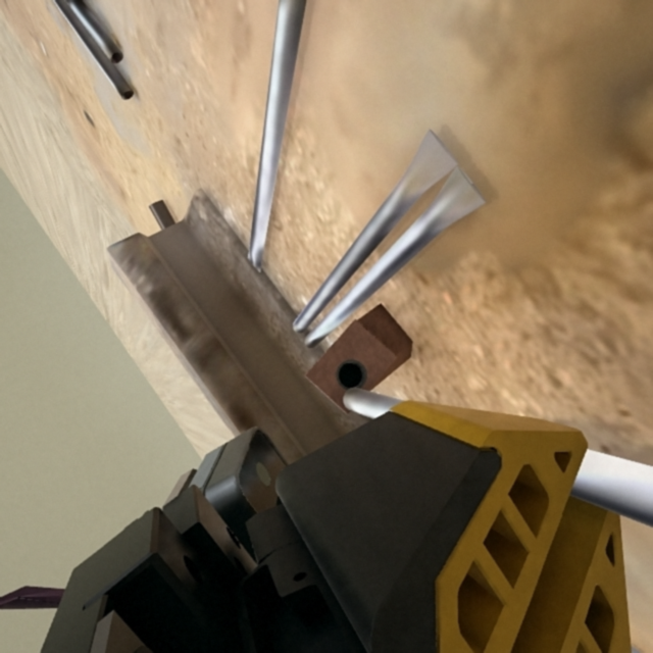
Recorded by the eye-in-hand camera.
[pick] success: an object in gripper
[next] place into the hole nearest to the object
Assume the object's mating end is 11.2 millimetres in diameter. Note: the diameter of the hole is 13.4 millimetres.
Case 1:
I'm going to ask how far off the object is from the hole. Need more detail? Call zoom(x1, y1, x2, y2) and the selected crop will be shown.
zoom(300, 340, 410, 450)
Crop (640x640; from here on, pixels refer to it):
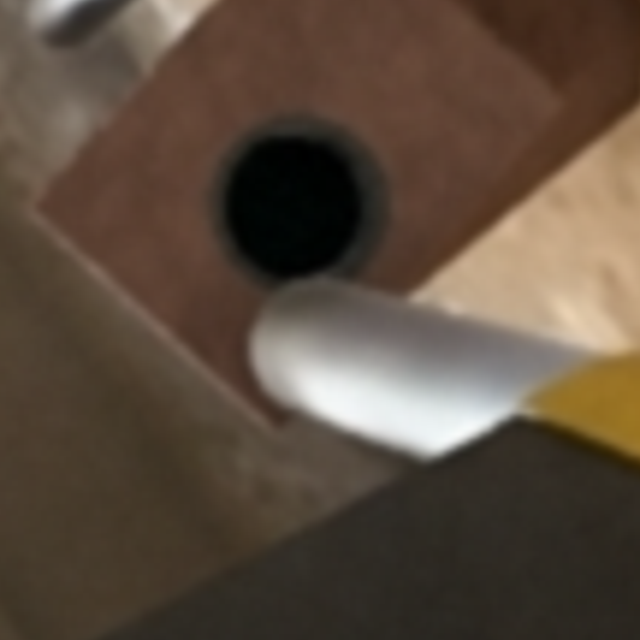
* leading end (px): (312, 344)
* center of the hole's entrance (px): (299, 205)
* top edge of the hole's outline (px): (299, 128)
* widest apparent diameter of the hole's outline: 153 px
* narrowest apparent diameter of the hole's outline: 148 px
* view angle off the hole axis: 6 deg

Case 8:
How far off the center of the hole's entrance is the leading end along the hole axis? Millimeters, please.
Can't tell exactly when looking along the axis: about 9 to 33 mm. A look from the side would settle it.
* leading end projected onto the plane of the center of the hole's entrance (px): (297, 339)

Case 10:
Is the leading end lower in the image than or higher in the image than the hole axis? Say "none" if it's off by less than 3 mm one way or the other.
lower

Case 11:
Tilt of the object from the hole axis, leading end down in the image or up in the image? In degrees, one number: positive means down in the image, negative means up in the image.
-6

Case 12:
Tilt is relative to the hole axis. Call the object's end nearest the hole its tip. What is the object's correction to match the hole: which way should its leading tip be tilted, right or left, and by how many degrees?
Right, 19 degrees
